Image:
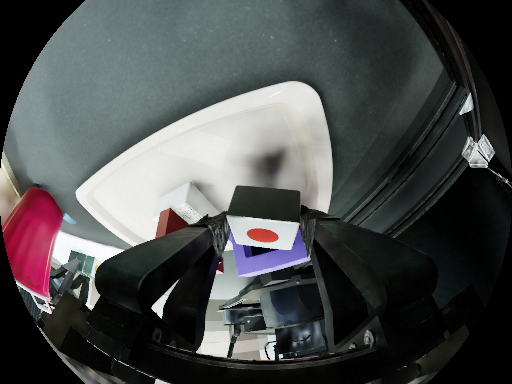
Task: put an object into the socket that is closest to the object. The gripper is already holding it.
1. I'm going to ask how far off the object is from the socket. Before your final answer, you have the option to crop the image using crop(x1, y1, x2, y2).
crop(220, 160, 350, 290)
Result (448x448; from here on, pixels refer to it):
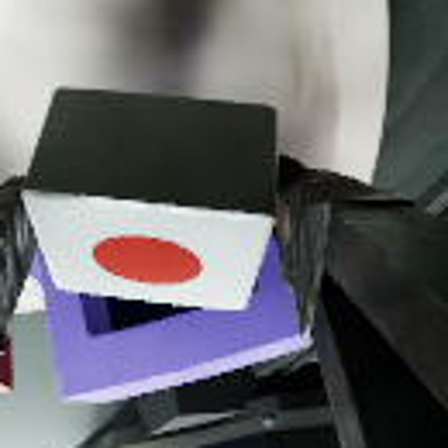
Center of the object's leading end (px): [156, 256]
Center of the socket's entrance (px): [160, 269]
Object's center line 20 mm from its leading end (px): [153, 203]
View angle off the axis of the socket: 17.4 degrees
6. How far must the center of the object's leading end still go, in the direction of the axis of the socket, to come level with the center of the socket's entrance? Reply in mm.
Hard to tell at this size: probably 10 to 25 mm. A closer look would settle it.
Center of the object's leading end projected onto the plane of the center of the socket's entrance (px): [168, 269]
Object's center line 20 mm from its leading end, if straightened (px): [130, 228]
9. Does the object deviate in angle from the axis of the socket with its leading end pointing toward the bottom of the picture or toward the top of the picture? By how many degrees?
13.0 degrees down
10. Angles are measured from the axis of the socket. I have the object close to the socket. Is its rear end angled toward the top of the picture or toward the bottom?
Top
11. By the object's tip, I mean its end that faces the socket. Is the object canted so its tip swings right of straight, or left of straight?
Left
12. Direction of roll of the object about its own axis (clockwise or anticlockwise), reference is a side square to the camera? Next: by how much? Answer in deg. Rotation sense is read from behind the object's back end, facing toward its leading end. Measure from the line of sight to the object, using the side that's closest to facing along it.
11.1 degrees clockwise
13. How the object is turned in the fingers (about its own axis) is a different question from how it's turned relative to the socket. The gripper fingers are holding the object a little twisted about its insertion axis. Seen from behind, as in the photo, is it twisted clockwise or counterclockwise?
Clockwise
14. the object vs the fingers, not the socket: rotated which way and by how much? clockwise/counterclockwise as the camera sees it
clockwise, 8.3°
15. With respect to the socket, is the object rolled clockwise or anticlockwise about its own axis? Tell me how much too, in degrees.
20.4 degrees clockwise
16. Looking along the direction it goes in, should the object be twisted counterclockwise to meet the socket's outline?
Yes.
